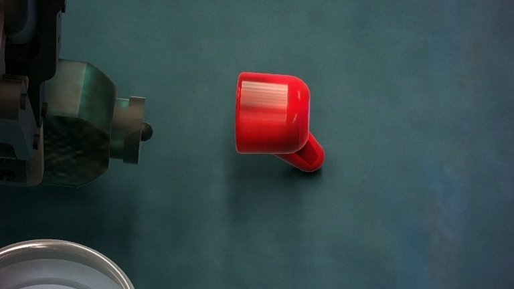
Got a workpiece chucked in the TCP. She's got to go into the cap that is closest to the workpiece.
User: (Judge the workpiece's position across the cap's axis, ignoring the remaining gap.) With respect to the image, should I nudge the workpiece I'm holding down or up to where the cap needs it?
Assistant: up
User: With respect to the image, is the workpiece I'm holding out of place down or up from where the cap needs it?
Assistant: down
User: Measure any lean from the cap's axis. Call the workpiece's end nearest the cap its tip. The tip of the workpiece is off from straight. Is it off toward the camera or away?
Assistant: away
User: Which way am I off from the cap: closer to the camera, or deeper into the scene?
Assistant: Closer to the camera.
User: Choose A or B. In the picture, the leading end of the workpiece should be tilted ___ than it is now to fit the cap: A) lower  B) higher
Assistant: B
